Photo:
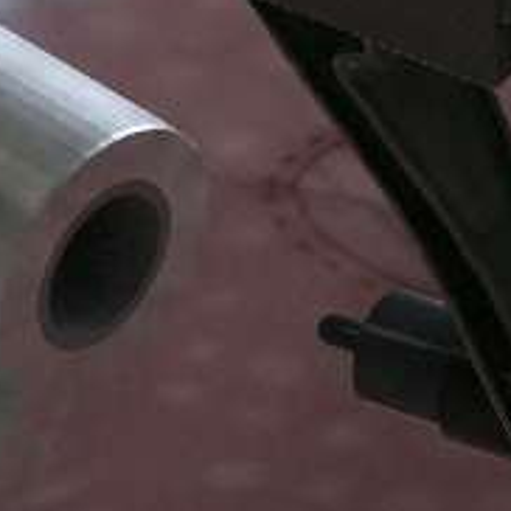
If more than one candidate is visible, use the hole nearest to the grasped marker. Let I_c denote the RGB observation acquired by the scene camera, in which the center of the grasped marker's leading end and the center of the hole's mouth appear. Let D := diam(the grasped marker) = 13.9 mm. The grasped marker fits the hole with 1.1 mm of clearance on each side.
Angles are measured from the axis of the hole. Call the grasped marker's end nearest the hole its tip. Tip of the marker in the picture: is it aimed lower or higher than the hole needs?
lower
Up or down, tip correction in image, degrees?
Up 11°
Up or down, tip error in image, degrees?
Down 11°
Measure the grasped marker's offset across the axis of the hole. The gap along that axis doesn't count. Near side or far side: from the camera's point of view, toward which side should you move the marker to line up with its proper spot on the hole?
Near side
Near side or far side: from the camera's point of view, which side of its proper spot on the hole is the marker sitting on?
Far side
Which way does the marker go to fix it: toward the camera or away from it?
Toward the camera, 2 mm.
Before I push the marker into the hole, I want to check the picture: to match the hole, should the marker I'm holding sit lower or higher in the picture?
lower
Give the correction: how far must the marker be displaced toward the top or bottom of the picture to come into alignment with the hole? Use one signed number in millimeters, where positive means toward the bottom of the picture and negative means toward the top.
+6 mm
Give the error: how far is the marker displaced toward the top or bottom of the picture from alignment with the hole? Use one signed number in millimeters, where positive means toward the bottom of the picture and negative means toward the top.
-6 mm
